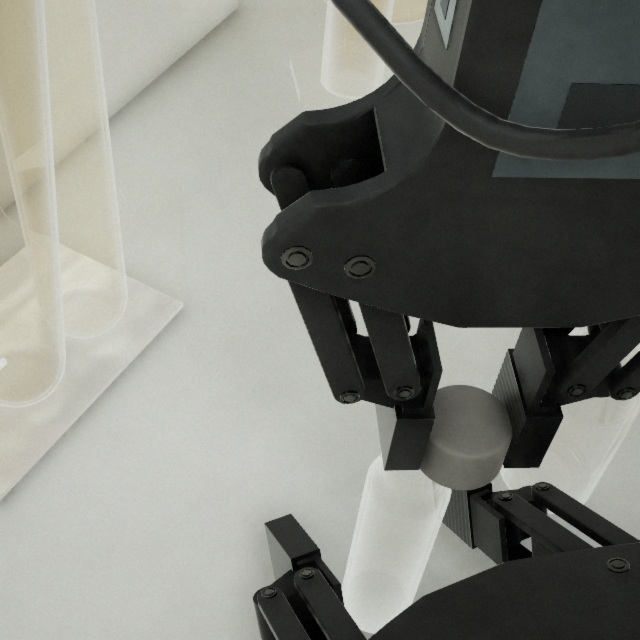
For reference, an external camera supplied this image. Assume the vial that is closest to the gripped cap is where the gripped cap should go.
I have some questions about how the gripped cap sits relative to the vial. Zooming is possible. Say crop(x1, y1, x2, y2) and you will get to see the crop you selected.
crop(360, 370, 590, 600)
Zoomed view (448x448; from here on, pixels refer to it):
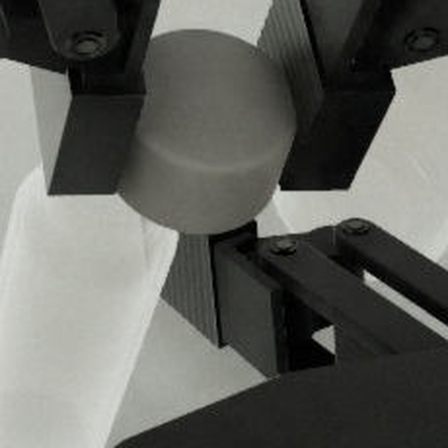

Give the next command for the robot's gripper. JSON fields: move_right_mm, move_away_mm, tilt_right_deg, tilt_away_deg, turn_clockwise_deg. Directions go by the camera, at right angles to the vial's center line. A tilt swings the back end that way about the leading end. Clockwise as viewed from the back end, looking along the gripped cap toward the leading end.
{"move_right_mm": -8.4, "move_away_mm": 0.4, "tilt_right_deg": 1, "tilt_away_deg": -3, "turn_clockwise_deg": 0}
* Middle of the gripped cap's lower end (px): (189, 162)
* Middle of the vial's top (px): (112, 160)
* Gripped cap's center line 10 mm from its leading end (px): (205, 108)
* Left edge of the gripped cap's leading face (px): (102, 135)
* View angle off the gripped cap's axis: 39°
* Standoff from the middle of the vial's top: 4.7 mm
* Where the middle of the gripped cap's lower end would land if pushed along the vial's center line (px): (181, 185)
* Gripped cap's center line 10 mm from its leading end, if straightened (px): (206, 111)
